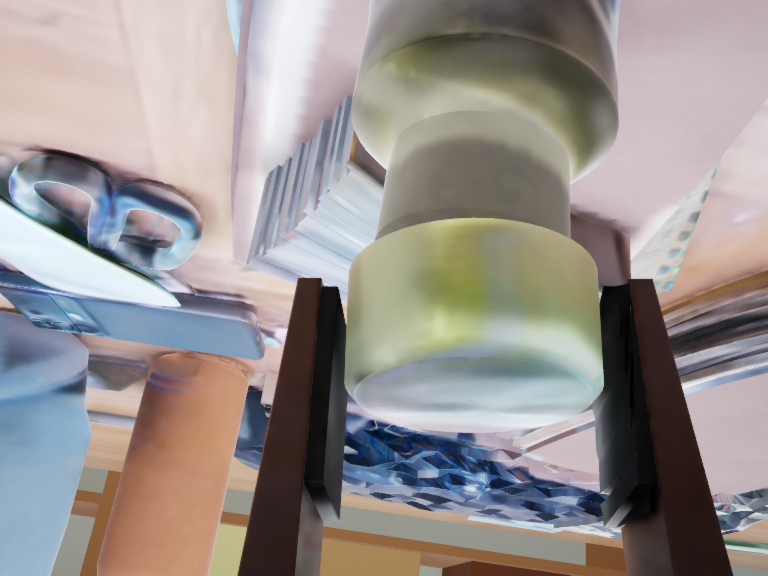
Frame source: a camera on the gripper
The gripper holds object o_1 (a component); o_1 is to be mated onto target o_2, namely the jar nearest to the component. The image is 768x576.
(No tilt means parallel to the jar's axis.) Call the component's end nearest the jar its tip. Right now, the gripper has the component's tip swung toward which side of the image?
Left

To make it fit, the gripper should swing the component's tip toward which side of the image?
Right

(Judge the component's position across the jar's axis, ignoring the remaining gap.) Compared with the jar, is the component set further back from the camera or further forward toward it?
Further forward

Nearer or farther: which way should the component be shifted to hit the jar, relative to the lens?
Farther

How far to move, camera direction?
2.7 mm away from the camera.
